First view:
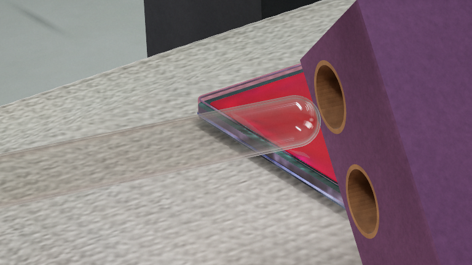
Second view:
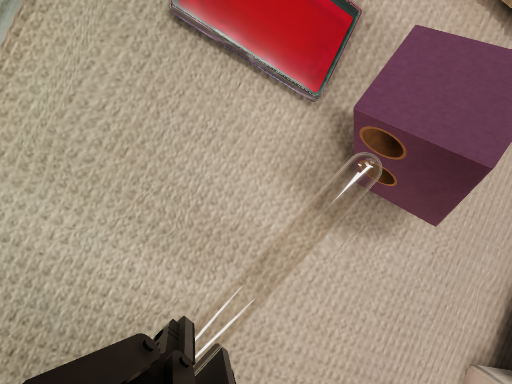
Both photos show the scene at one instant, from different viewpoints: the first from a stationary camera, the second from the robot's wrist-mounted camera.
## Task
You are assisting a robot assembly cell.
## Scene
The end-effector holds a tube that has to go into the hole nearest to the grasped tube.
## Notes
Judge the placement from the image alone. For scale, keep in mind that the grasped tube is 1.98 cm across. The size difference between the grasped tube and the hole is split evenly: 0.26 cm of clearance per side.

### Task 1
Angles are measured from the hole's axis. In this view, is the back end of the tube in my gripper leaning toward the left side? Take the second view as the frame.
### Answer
Yes

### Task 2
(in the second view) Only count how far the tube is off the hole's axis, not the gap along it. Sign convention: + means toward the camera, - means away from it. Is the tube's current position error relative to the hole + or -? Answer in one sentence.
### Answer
The error is -.

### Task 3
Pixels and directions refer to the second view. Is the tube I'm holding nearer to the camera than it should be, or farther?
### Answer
It's farther than it should be.
